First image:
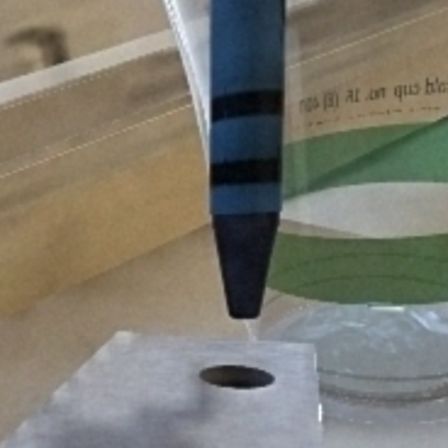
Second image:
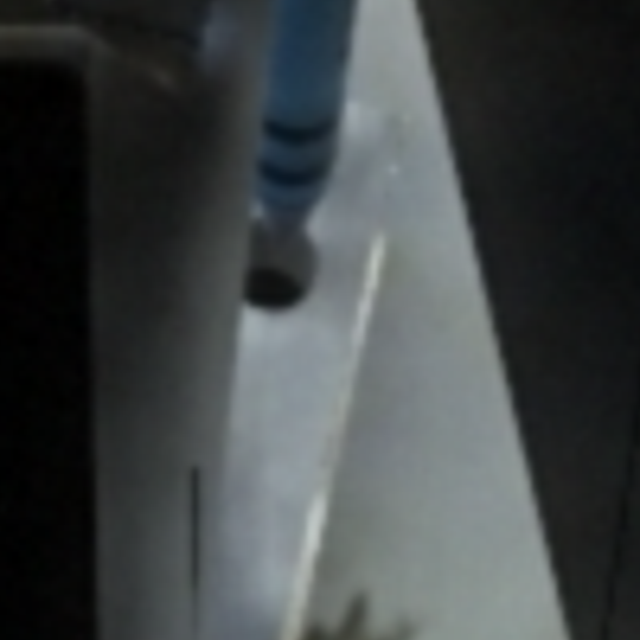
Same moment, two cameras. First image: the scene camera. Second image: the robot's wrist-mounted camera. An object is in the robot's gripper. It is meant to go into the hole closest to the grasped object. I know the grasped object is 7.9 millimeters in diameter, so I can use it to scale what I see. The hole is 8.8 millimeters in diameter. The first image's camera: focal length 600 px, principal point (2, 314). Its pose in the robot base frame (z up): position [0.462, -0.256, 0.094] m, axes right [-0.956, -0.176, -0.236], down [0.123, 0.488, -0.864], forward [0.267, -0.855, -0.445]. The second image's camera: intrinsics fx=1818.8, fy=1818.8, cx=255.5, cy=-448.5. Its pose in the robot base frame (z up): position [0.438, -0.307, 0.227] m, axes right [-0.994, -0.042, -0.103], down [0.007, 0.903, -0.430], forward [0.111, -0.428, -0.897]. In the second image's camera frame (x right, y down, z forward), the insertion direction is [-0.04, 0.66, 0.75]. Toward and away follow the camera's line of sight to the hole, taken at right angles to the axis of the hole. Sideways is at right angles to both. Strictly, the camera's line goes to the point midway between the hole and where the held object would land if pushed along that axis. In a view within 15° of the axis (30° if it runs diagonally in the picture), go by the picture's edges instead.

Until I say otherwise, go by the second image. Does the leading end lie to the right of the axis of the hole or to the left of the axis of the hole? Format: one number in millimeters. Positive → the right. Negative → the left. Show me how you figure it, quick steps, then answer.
Leading end at (284, 226), hole at (271, 262)
Gap along the axis ≈ 7.2 mm
Pushed straight in, it lands at (280, 255)
Its miss has a component of 7.8 px to the right
Scale that way ≈ 10.84 px/mm
Offset = 7.8 / 10.84 = 0.7 mm
Final answer: 0.7
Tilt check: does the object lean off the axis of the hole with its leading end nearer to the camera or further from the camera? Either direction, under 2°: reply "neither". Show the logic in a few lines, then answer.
If it were straight, the object would be seen about 21° from end-on
It's seen about 25° from end-on
Its tail end leans 25 - 21 = 4° further from the camera, so its leading end points nearer to the camera
Final answer: Nearer
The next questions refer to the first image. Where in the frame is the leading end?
(244, 318)
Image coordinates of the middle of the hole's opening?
(235, 376)
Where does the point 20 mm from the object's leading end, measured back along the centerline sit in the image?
(245, 147)
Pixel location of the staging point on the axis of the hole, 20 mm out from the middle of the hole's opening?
(242, 210)
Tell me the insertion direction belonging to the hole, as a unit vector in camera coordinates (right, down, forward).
[0.05, 0.97, 0.22]
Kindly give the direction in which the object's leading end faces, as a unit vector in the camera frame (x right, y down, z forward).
[0.05, 0.99, 0.15]
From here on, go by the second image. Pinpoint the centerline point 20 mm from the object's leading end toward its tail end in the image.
(294, 116)
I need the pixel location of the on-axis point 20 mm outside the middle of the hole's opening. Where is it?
(283, 175)
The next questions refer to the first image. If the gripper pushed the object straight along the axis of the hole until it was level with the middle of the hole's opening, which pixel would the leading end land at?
(241, 374)
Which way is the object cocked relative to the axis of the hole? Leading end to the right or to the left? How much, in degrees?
Right, 1°
